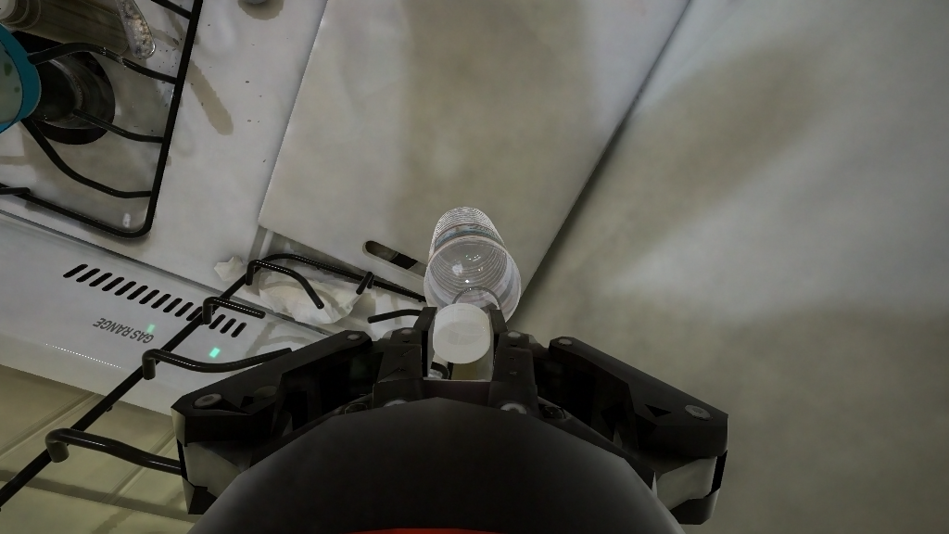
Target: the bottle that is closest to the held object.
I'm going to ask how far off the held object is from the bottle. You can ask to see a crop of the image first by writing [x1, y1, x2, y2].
[400, 240, 550, 390]
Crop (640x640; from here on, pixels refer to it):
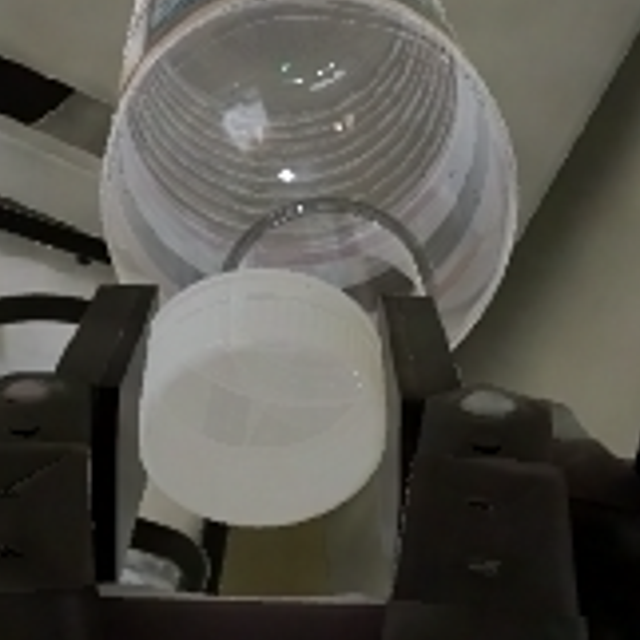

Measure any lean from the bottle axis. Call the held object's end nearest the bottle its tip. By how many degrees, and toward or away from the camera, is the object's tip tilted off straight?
11.0 degrees, toward the camera.

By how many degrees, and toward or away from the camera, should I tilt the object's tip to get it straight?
11.0 degrees, away from the camera.

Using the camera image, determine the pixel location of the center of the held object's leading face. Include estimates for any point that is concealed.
[261, 367]

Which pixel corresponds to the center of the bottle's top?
[328, 302]

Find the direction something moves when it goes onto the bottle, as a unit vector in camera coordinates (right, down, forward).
[-0.07, -0.31, 0.95]

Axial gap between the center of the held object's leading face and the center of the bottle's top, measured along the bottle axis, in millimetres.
17 mm

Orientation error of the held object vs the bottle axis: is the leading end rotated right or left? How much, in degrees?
Right, 2.6°

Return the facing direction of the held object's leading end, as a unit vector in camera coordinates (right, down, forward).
[-0.04, -0.49, 0.87]

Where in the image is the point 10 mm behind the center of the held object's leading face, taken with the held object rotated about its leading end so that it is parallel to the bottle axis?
[263, 410]

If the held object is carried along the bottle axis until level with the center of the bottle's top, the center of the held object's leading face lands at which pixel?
[257, 305]

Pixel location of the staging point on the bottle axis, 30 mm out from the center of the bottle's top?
[348, 422]
